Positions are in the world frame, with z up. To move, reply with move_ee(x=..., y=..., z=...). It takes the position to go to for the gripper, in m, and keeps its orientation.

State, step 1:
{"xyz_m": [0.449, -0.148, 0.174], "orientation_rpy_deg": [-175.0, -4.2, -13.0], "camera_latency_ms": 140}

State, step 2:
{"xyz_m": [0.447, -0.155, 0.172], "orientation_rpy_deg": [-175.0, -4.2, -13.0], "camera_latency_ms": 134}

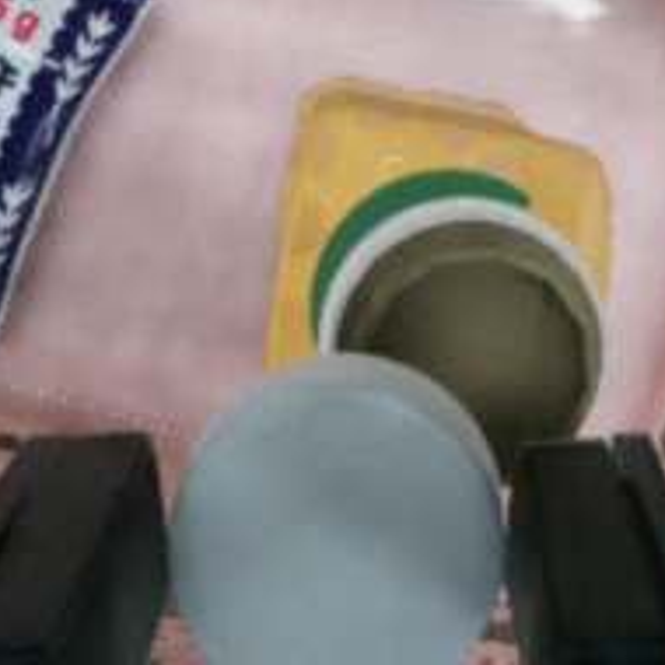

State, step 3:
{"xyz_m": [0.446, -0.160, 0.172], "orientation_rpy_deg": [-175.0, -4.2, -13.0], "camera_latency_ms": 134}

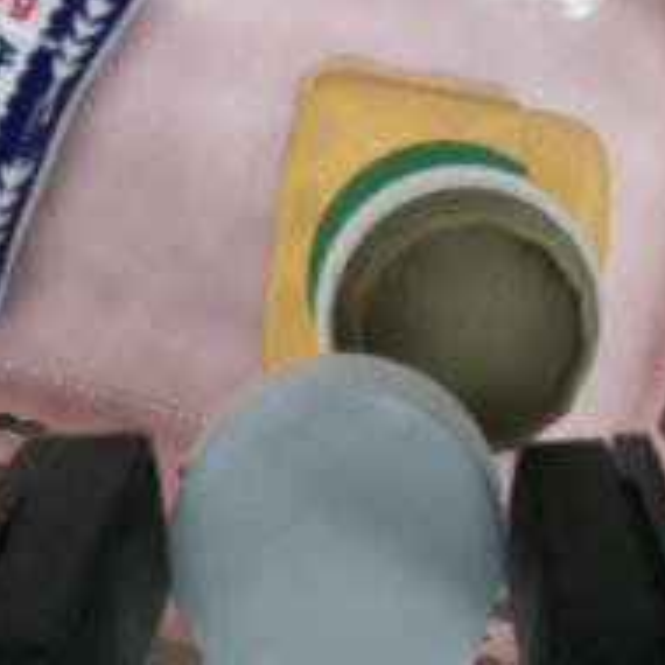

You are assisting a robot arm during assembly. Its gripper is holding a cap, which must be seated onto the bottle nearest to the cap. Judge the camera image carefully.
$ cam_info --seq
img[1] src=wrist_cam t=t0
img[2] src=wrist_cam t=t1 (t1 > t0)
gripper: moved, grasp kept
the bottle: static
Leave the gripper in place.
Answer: move_ee(x=0.446, y=-0.160, z=0.172)
